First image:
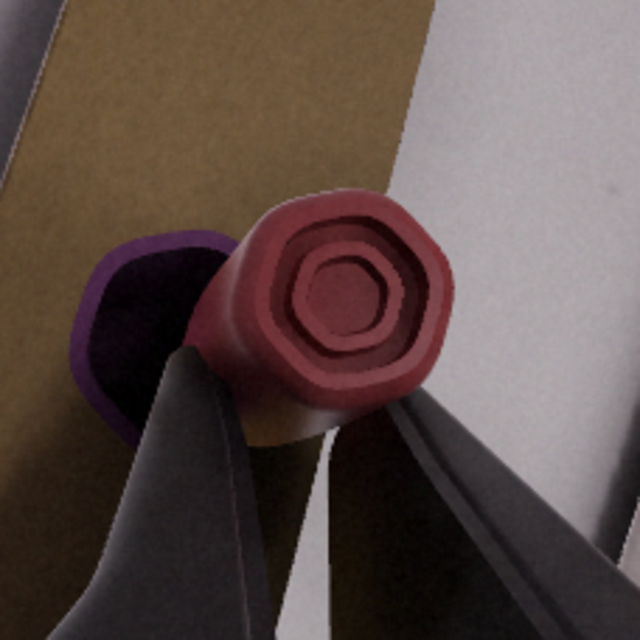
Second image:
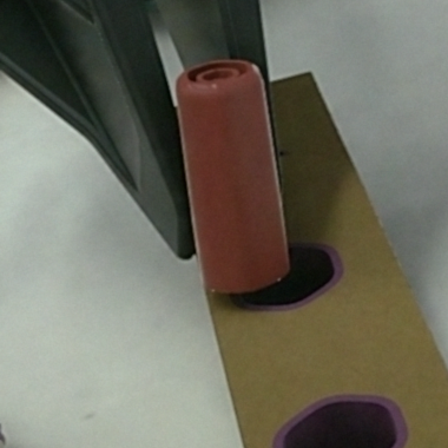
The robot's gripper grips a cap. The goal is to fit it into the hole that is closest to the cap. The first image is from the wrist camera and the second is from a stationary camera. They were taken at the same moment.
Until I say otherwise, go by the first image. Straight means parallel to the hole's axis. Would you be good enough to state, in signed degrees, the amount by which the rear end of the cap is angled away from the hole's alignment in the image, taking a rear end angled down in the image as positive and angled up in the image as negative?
+6°

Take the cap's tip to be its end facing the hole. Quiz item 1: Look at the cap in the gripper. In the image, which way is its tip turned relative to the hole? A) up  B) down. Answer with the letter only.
A

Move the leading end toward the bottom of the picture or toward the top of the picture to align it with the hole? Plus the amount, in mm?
1.1 mm up

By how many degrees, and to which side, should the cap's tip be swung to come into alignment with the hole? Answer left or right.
7 degrees, left

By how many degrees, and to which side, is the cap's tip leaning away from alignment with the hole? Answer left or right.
7 degrees, right

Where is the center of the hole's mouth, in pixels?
(189, 343)

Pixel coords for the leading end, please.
(269, 356)

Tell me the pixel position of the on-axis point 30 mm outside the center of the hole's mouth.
(312, 228)

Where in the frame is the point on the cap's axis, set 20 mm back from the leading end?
(316, 320)

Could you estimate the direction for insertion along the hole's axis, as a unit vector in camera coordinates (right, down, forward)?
[-0.28, 0.28, 0.92]

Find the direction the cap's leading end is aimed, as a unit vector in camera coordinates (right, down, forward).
[-0.15, 0.19, 0.97]

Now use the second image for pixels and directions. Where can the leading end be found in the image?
(245, 274)

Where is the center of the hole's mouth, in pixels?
(285, 276)

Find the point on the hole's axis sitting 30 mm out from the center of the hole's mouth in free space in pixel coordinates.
(241, 95)

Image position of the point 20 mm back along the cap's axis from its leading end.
(227, 143)

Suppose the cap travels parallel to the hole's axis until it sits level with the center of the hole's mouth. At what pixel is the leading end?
(249, 287)

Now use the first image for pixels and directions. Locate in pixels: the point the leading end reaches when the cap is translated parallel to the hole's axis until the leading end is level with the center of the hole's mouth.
(260, 363)
